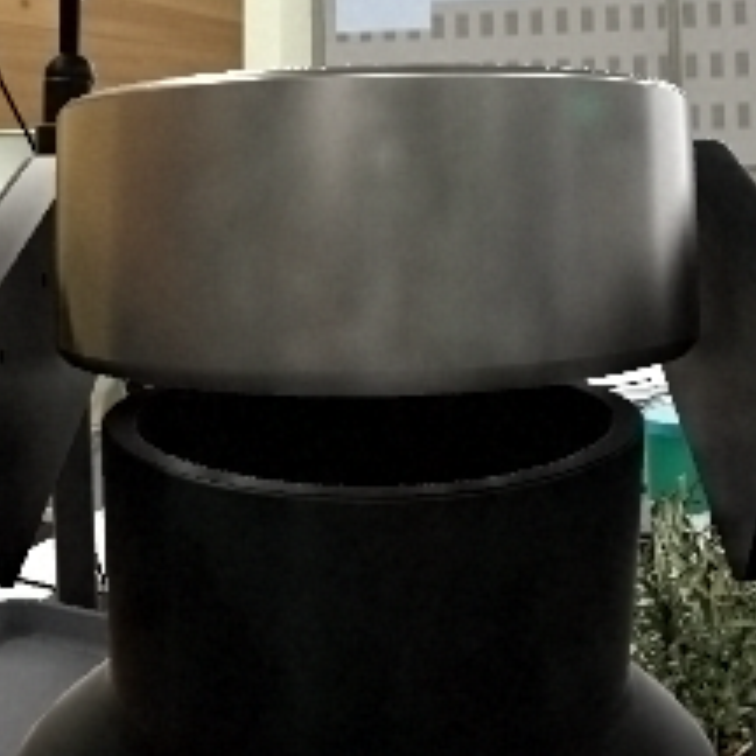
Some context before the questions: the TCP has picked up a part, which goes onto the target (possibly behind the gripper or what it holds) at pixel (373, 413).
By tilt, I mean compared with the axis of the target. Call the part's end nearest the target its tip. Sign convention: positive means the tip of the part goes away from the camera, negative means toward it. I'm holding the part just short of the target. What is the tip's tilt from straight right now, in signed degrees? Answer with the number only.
-6
